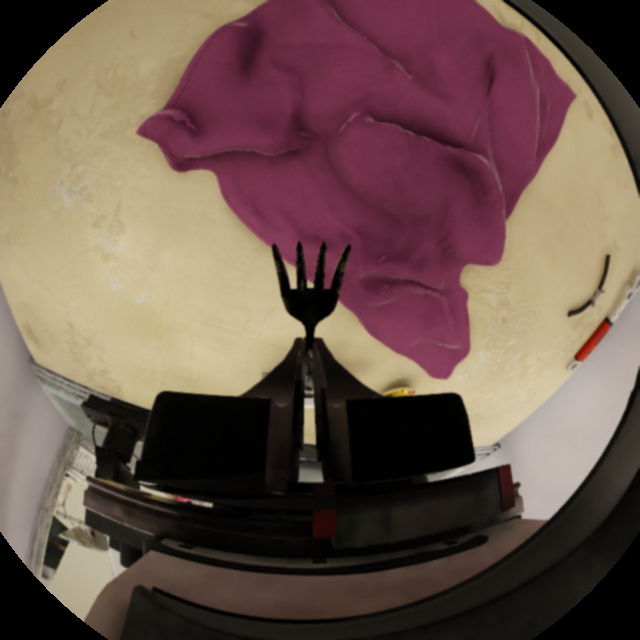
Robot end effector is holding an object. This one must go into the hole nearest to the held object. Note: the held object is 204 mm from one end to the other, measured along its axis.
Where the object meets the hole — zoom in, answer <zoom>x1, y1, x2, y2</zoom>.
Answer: <zoom>260, 350, 360, 450</zoom>
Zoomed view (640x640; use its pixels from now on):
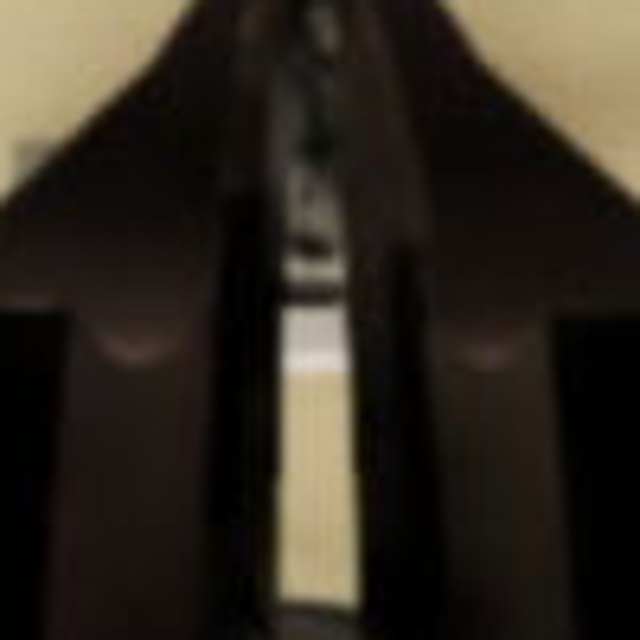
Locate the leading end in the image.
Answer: [317, 261]
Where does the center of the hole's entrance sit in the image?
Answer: [305, 292]
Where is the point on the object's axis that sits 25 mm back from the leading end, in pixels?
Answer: [317, 225]
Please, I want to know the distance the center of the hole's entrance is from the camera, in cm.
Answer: 26.2 cm
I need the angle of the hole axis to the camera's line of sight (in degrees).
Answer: 7
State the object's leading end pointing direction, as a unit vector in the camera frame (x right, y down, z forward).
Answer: [-0.04, 0.46, 0.89]
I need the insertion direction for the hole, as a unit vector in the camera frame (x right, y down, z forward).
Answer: [-0.05, 0.40, 0.92]
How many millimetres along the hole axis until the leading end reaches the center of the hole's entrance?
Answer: Hard to tell when looking along the axis: about 0 to 13 mm. A side view would settle it.
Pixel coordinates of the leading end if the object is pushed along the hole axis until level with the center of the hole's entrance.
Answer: [317, 261]
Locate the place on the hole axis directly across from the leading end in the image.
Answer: [305, 292]
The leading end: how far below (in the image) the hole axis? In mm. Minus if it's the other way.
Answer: -4.8
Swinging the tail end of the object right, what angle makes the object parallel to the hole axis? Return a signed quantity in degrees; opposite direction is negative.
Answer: 0
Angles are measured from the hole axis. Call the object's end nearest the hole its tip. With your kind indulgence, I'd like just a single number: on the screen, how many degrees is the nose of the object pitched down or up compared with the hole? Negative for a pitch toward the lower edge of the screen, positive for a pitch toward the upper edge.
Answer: -4°
